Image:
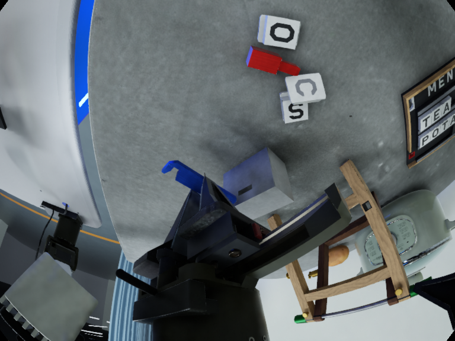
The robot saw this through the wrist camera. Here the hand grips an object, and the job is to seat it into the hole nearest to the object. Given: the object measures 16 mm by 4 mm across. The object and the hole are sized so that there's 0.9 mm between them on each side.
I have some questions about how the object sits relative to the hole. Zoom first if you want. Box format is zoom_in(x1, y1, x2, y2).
zoom_in(170, 150, 270, 250)
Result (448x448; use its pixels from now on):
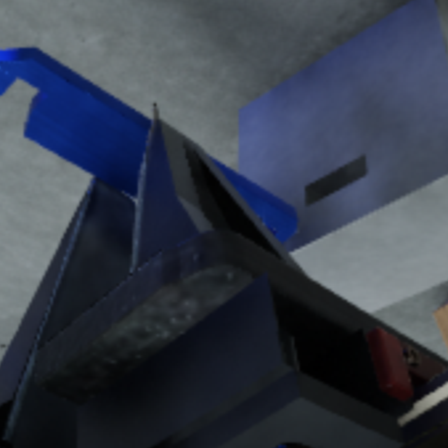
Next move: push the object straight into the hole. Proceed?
No. Roll the object 12° clockwise, as seen from its back end. Shift the object 17.3 mm up in the image and 3.3 mm toward the camera. Then slide it straight in.
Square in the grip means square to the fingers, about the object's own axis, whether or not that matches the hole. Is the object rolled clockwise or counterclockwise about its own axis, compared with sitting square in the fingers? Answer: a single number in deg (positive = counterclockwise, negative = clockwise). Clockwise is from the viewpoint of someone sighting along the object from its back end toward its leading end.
-2
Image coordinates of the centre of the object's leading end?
(279, 238)
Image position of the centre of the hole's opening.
(335, 180)
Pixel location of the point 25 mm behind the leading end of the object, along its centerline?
(197, 191)
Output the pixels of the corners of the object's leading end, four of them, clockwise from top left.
(257, 247), (299, 216), (302, 229), (259, 260)
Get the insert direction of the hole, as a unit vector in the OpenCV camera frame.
[0.70, 0.48, 0.54]
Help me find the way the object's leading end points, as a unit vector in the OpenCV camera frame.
[0.69, 0.48, 0.54]
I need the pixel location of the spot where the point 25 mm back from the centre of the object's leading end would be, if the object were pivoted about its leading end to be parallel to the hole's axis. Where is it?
(196, 192)
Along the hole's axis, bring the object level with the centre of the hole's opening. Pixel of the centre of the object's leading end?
(287, 242)
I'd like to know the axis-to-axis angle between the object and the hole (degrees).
1
